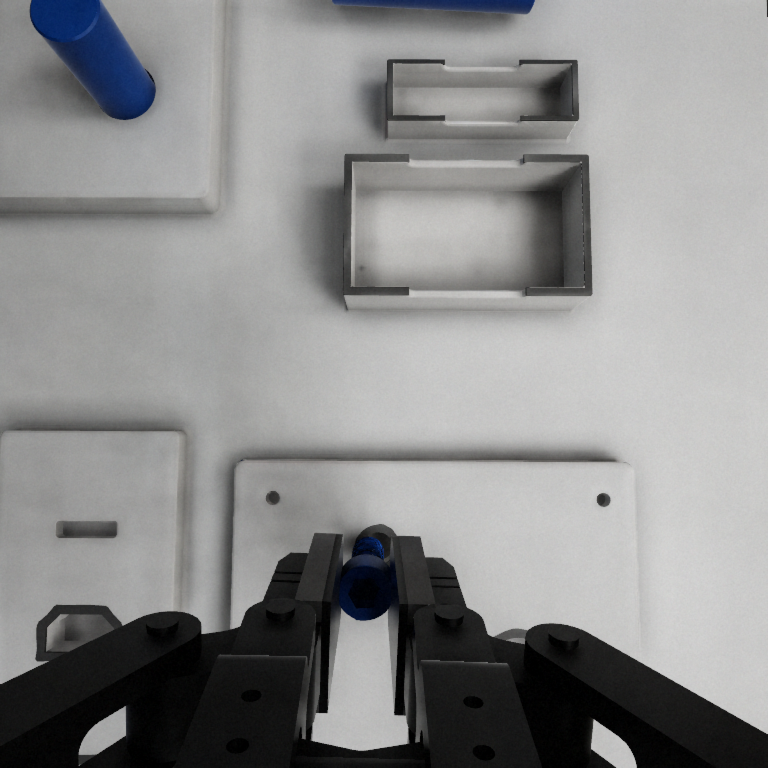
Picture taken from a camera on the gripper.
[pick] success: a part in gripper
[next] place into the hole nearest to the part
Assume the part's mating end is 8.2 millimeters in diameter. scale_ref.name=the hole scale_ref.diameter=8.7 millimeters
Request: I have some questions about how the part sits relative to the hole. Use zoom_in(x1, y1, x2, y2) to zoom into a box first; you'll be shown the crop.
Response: zoom_in(310, 510, 410, 610)
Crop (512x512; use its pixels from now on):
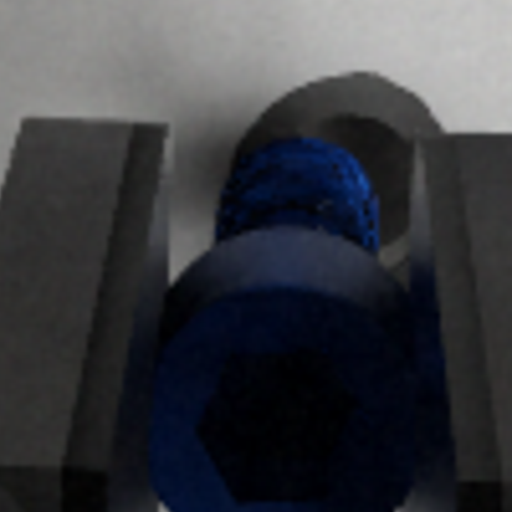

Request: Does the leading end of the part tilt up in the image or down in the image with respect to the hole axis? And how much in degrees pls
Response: Up, 11°

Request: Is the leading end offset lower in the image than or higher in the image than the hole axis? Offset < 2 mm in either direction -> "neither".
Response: neither

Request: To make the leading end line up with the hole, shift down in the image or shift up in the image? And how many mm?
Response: Up, 0.1 mm

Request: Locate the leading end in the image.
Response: [297, 211]

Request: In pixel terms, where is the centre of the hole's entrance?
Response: [347, 199]

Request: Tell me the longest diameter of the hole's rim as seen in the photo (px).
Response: 171 px

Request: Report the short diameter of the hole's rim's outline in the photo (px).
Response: 164 px

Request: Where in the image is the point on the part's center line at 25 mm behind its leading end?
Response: [283, 402]

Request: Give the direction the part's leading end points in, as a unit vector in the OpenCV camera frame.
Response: [0.00, -0.09, 1.00]

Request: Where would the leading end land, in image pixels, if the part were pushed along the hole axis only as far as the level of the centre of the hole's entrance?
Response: [299, 202]
